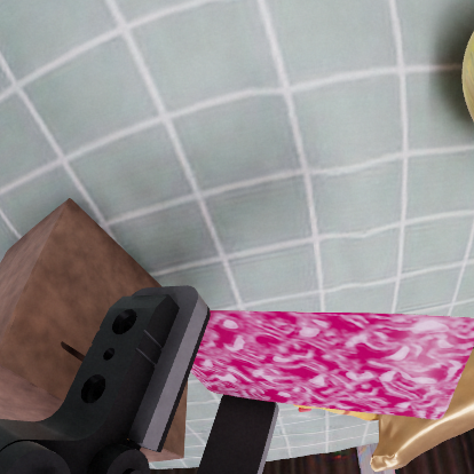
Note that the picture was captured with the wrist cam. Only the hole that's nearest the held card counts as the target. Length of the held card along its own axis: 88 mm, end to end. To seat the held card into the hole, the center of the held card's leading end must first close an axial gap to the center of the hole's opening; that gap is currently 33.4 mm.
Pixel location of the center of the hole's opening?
(119, 380)
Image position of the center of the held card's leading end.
(176, 358)
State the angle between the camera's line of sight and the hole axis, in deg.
48
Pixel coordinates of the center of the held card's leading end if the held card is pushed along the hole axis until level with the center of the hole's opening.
(107, 379)
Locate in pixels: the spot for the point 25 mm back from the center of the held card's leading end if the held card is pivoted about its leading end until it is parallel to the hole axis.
(242, 336)
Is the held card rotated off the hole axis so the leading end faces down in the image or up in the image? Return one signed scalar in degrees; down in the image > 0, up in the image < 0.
-20
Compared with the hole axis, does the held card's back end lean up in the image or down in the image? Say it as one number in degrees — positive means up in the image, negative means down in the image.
-20
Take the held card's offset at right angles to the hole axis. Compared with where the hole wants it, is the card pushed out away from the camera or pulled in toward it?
Pulled in
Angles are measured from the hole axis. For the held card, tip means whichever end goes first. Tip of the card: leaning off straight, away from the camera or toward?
Away
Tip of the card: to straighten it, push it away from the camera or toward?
Toward
